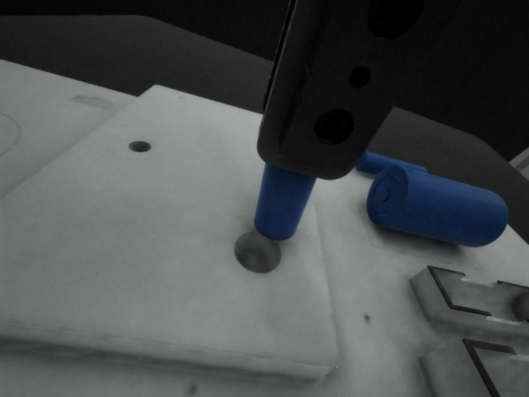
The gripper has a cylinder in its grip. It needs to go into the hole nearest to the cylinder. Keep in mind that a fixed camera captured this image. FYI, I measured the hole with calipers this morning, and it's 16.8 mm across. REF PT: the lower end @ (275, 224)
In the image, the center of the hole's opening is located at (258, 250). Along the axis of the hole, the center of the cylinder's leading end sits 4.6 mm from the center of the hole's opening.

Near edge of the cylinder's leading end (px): (268, 239)
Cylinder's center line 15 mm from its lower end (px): (283, 193)
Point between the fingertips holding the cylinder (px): (306, 115)
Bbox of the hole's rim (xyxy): [234, 231, 281, 272]
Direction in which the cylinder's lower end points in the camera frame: [-0.16, 0.73, 0.66]
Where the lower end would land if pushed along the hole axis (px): (271, 231)

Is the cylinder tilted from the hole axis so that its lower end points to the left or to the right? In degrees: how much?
5° right

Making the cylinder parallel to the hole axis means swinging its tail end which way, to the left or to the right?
Right

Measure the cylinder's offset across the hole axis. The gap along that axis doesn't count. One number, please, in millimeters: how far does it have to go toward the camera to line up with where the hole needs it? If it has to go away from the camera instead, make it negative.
+11 mm

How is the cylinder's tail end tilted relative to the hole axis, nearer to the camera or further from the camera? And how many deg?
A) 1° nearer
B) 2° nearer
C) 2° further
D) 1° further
B
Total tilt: 6°
